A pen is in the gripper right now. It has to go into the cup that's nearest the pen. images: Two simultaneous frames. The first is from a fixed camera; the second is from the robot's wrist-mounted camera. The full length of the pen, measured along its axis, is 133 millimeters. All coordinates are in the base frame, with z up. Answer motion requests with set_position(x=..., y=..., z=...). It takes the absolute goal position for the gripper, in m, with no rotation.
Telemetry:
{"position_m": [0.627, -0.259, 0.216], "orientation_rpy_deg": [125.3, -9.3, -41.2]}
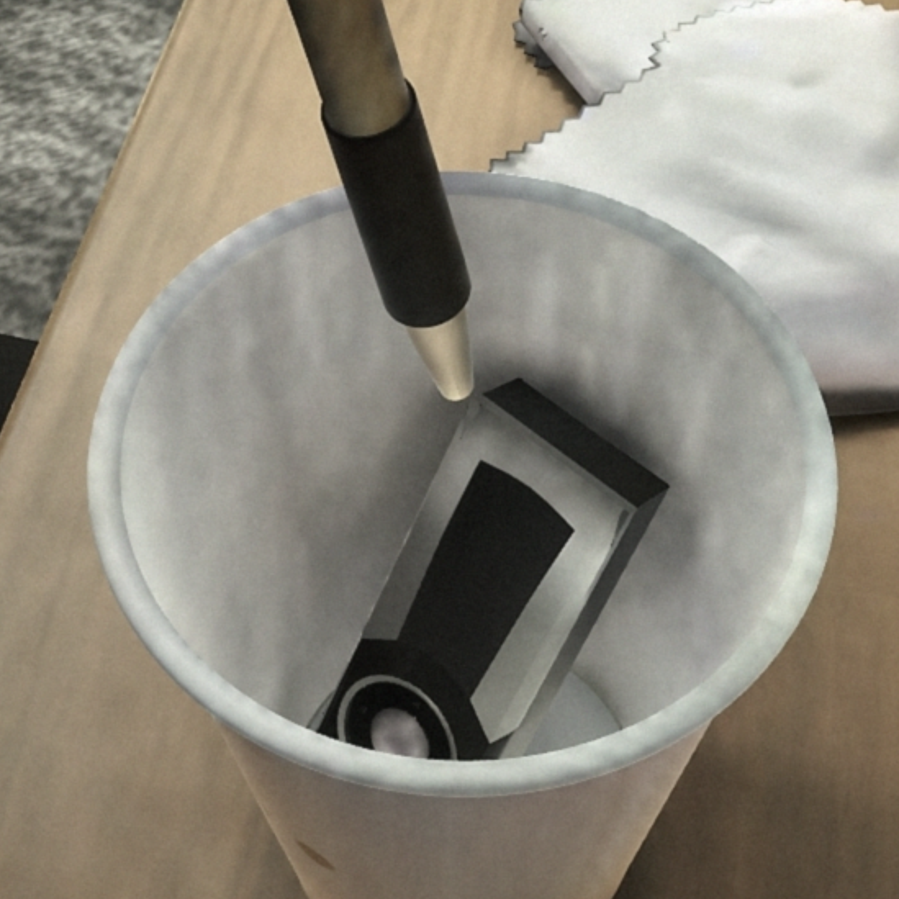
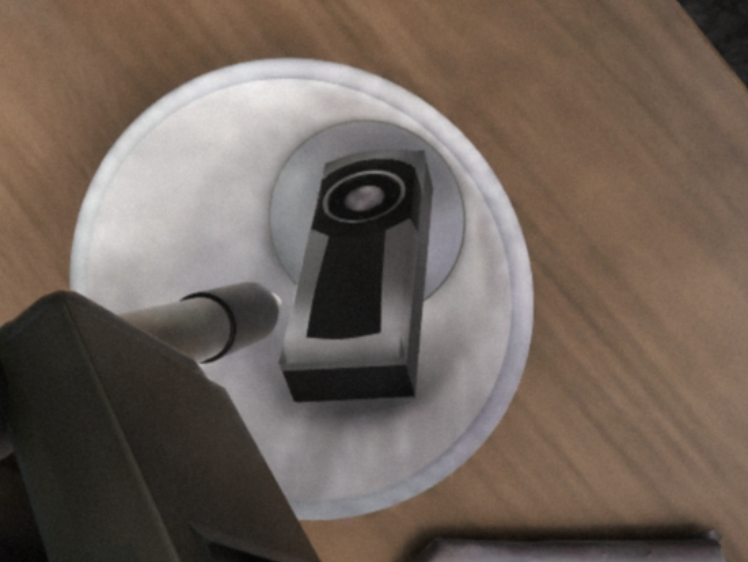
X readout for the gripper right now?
0.627 m
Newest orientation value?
[125.3, -9.3, -41.2]
